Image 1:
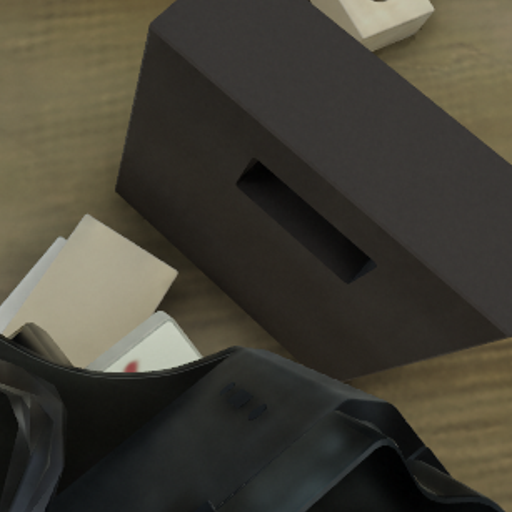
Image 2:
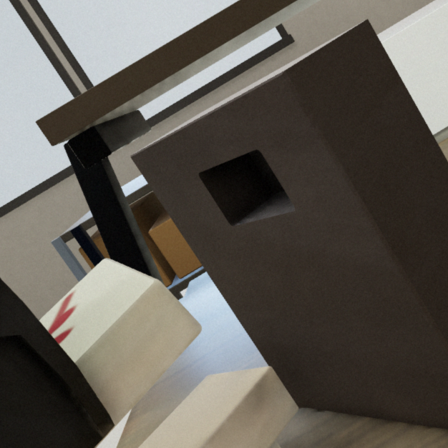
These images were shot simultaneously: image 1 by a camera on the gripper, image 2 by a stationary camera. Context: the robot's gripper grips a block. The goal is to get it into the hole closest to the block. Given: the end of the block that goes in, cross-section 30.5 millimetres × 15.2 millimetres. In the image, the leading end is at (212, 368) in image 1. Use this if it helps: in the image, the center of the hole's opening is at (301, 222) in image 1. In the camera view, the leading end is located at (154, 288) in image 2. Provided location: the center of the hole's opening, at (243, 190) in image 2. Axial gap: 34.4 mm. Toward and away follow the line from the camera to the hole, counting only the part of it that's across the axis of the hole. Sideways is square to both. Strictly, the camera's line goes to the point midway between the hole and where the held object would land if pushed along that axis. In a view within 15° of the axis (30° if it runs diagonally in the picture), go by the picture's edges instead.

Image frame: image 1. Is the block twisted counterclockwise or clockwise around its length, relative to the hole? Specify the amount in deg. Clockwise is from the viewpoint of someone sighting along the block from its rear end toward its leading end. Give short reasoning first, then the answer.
Across its leading end, its midline runs from (165, 310) to (260, 426)
Matched to the hole, that would run from (164, 310) to (263, 428)
So it's rolled about 11° clockwise
Answer: 11 deg clockwise

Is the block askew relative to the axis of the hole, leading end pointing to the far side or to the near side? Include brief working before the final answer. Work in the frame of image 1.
Leading end at (212, 368)
10 mm back along its center line: (174, 401)
If it were straight, that would be at (179, 406)
The difference has a component of 1.4 px to the far side
At about 0.79 px/mm, that's 1.4 / 0.79 = 1.8 mm
Its rear end leans asin(1.8 / 10) = 10° that way, so its leading end points to the near side
Answer: near side

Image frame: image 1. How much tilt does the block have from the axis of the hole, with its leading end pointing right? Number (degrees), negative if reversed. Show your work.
Leading end at (212, 368)
10 mm back along its center line: (174, 401)
If it were straight, that would be at (179, 406)
The difference has a component of 6.5 px left
At about 5.3 px/mm, that's 6.5 / 5.3 = 1.2 mm
Its rear end leans asin(1.2 / 10) = 7° that way, so its leading end points right
Answer: 7

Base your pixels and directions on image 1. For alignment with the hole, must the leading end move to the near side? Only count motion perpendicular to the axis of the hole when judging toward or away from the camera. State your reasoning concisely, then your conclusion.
Image 1: leading end at (212, 368), hole at (301, 222)
Image 2: leading end at (154, 288), hole at (243, 190)
Let g be the gap along the axis, d the offset away from image 1's camera, and s the offset to the right in image 1
s ≈ 6.2 mm
In image 1 it looks 33.1 mm out along the axis: 0.91 g + 0.42 d - 0.01 s = 33.1
In image 2 it looks 5.4 mm across the axis (down is positive): 0.99 d + 0.11 s = 5.4
Solving: g = 34.2 mm, d = 4.8 mm
Answer: yes

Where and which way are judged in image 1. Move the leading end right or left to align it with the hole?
left

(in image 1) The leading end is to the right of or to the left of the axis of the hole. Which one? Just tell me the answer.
right

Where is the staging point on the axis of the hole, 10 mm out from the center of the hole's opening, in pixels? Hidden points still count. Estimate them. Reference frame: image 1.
(271, 255)

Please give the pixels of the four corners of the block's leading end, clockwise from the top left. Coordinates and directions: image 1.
(160, 307), (170, 314), (270, 436), (251, 417)

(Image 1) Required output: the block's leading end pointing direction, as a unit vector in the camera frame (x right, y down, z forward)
[0.77, -0.63, 0.10]

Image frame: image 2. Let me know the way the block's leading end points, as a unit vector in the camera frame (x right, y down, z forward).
[0.59, -0.67, 0.45]

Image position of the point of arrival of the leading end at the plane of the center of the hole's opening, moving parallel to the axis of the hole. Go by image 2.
(266, 202)

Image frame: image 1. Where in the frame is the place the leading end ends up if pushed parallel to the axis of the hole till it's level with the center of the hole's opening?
(318, 249)

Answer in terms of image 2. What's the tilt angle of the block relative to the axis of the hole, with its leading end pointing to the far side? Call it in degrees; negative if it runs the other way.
-8

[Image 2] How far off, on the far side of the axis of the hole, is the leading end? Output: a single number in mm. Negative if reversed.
-5.5

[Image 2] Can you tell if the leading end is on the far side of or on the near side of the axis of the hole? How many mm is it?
5.5 mm to the near side
